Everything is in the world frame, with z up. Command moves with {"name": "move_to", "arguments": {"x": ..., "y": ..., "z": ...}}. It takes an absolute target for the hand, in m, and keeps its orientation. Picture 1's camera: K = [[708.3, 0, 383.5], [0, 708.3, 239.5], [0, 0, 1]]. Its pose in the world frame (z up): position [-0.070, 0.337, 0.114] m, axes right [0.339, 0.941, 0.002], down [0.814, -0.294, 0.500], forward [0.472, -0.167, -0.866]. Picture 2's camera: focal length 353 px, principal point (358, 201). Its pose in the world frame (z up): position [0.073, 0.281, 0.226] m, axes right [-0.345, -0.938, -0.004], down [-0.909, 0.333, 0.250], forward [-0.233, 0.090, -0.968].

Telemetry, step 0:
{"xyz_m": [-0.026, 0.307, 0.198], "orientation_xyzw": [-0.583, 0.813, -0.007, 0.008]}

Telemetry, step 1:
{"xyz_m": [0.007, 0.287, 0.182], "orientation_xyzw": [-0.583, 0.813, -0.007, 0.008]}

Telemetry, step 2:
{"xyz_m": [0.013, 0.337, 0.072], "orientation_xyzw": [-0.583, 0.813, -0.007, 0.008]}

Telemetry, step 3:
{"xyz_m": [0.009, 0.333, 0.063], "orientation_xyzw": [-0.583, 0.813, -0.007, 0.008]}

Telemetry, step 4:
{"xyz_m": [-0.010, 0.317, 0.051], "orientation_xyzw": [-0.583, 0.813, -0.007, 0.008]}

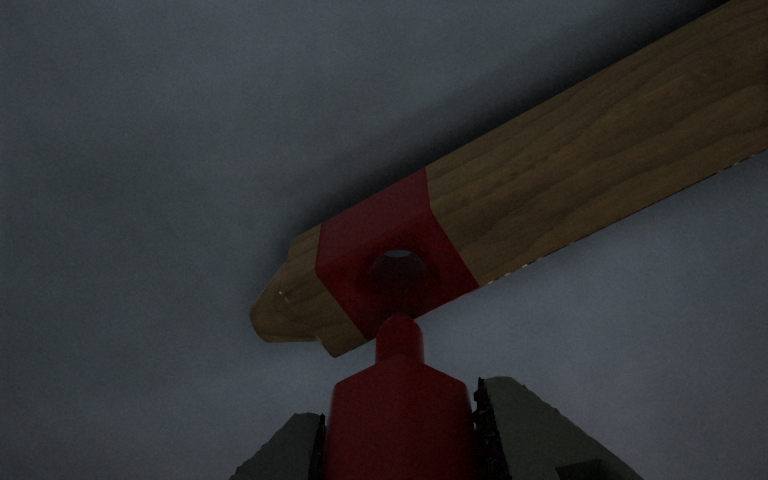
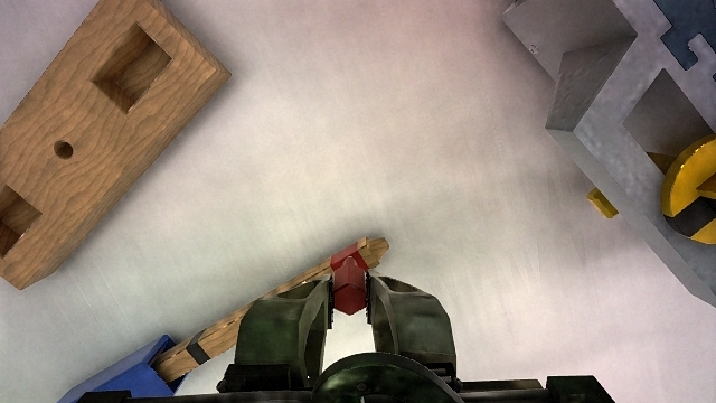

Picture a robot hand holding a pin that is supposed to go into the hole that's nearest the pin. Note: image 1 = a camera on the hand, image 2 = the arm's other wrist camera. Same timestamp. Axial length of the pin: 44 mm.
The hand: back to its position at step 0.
{"name": "move_to", "arguments": {"x": -0.026, "y": 0.307, "z": 0.198}}
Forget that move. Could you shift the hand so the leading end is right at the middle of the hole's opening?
{"name": "move_to", "arguments": {"x": -0.016, "y": 0.319, "z": 0.051}}
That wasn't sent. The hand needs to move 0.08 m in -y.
{"name": "move_to", "arguments": {"x": -0.010, "y": 0.237, "z": 0.051}}
